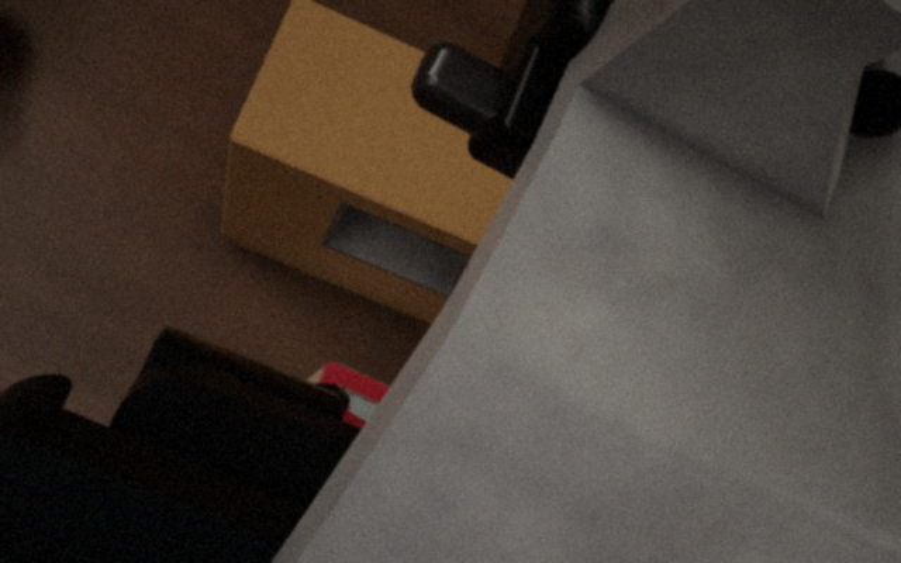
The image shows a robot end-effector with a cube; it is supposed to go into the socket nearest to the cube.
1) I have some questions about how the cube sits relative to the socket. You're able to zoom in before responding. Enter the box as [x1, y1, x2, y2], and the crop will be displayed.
[230, 123, 670, 563]
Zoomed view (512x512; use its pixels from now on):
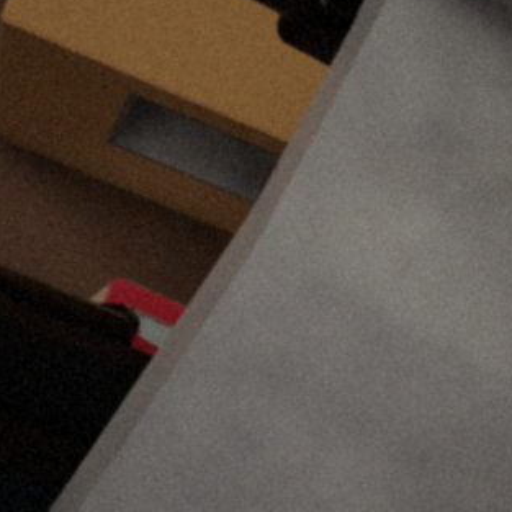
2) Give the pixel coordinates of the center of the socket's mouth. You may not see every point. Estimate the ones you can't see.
[200, 153]
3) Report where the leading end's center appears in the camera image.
[171, 329]
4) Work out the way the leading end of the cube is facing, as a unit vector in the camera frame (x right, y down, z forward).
[0.31, -0.86, 0.42]
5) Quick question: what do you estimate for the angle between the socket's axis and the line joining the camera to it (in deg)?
73°
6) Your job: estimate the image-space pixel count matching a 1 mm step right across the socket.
5.2
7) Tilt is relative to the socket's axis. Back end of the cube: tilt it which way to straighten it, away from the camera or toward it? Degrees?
Away from the camera, 8°
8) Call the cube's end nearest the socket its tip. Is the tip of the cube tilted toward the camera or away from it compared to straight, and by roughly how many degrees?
Away from the camera, 8°
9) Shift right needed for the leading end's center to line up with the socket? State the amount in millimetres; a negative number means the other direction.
-6
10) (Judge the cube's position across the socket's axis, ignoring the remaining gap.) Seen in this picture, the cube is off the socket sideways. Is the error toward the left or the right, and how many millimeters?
Toward the right, 6 mm
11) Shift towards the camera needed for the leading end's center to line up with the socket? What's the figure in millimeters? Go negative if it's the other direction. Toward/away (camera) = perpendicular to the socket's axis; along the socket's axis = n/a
-19
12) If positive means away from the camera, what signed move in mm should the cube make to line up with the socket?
+19 mm
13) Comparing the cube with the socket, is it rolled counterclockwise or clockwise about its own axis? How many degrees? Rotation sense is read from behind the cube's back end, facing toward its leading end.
Clockwise, 5°
